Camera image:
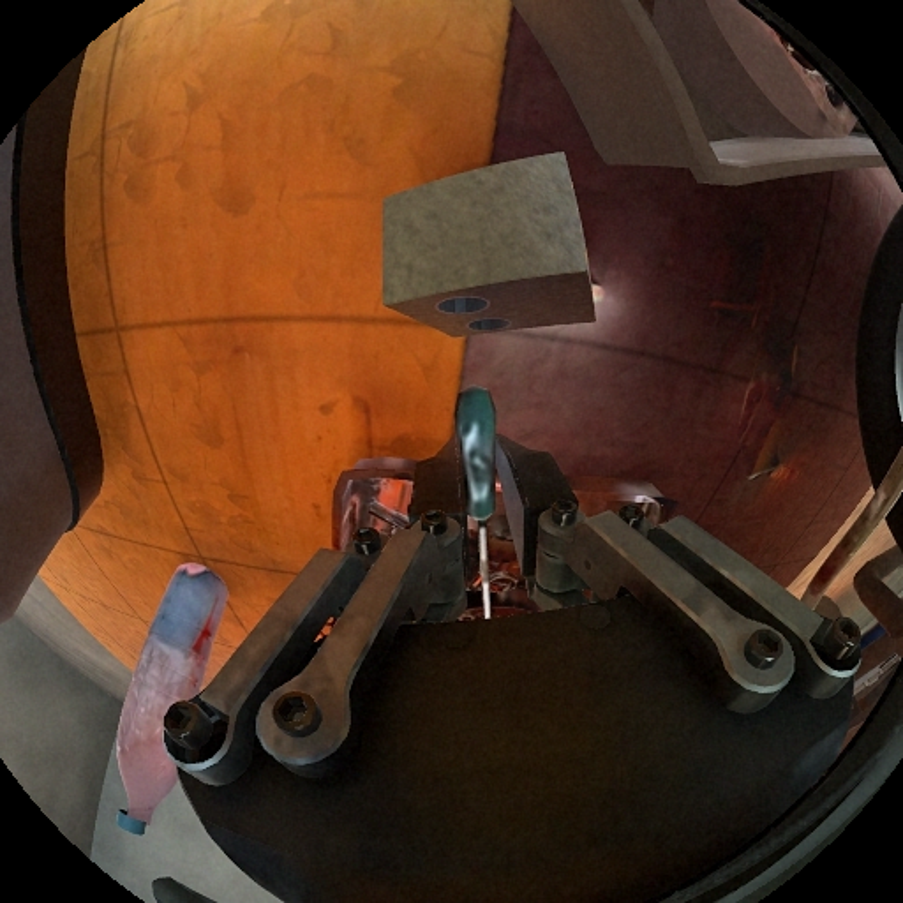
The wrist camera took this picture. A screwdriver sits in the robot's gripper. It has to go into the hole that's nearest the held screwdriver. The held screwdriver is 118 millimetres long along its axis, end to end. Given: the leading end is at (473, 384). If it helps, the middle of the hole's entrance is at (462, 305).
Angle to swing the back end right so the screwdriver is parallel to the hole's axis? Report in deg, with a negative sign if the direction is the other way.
-0.9
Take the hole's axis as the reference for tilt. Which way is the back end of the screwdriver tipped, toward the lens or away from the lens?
Away from the lens
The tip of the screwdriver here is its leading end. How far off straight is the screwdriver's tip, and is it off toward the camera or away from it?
5.0°, toward the camera
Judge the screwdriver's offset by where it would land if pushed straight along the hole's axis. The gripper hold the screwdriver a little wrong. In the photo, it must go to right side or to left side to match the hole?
Left side
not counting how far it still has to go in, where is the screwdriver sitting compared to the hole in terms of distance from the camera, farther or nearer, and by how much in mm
farther, 4 mm
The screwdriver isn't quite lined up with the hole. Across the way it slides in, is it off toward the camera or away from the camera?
away
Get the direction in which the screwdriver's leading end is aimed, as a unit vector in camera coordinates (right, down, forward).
[-0.07, -0.99, -0.15]
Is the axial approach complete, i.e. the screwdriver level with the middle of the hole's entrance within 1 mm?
No
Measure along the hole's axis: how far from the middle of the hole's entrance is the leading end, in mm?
27 mm
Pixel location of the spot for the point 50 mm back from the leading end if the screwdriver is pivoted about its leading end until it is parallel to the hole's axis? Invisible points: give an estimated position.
(479, 525)
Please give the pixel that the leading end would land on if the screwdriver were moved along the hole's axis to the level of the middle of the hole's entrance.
(468, 308)
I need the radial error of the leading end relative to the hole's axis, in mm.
4 mm
